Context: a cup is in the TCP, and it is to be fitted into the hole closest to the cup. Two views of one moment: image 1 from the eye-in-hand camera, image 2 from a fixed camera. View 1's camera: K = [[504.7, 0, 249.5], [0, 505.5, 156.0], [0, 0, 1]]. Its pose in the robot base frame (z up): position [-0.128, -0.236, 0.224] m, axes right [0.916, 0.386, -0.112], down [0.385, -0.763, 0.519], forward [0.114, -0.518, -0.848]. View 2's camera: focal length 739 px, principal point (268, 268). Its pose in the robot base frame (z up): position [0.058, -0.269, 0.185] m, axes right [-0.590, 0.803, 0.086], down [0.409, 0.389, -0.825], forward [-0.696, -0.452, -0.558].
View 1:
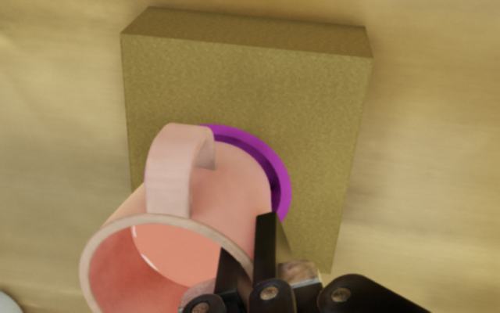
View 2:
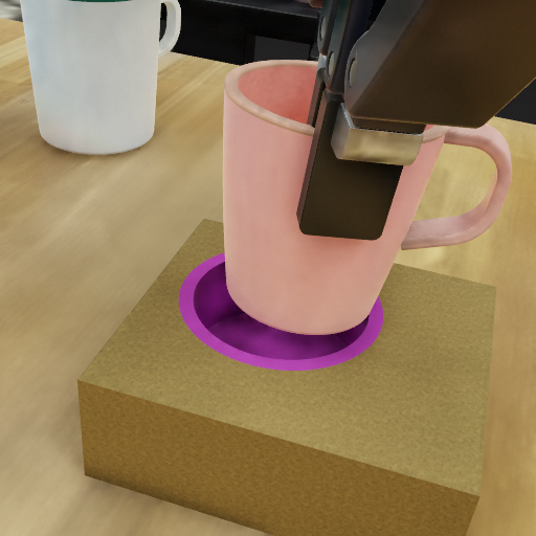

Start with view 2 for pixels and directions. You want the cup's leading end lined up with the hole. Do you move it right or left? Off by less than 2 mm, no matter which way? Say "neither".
Left

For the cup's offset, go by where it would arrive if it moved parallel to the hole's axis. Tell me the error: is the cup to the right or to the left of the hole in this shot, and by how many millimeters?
To the right, 5.2 millimeters

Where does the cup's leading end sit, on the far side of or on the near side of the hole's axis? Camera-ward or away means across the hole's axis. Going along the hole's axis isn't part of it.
Near side

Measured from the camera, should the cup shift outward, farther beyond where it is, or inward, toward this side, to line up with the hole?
Outward

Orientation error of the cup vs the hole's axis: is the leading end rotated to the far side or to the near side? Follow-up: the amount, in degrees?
Near side, 3.1°
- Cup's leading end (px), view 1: (217, 187)
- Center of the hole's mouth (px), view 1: (216, 190)
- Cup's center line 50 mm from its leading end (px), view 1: (185, 263)
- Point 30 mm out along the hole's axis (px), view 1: (204, 233)
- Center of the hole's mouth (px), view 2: (281, 301)
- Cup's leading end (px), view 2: (298, 293)
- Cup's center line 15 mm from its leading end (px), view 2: (306, 253)
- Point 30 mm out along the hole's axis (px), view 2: (291, 223)
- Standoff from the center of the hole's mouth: 5.6 mm
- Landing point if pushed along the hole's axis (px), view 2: (296, 307)
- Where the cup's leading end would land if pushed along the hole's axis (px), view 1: (219, 180)

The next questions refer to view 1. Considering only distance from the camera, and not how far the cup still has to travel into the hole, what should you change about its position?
Move it farther from the camera
